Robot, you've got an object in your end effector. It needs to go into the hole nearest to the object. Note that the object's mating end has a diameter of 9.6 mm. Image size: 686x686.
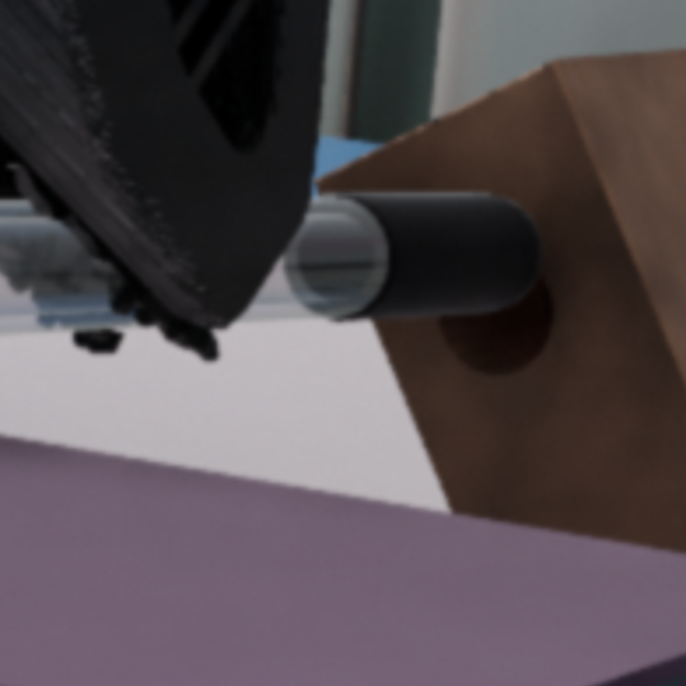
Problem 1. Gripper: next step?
Swing the object's rear end 3° toward the bottom of the picture, pivoting on its leading end. Move the object 5 mm toward the bottom of the picture and 2 mm away from the viewer. Then slide it straight in.
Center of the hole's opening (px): [495, 311]
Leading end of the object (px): [496, 252]
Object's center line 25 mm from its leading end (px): [357, 256]
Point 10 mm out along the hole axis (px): [441, 321]
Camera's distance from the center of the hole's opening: 42.3 cm
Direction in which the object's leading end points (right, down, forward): [0.43, -0.09, 0.90]
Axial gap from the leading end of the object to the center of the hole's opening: 1 mm
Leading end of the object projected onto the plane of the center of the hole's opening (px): [502, 251]
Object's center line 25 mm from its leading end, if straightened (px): [357, 273]
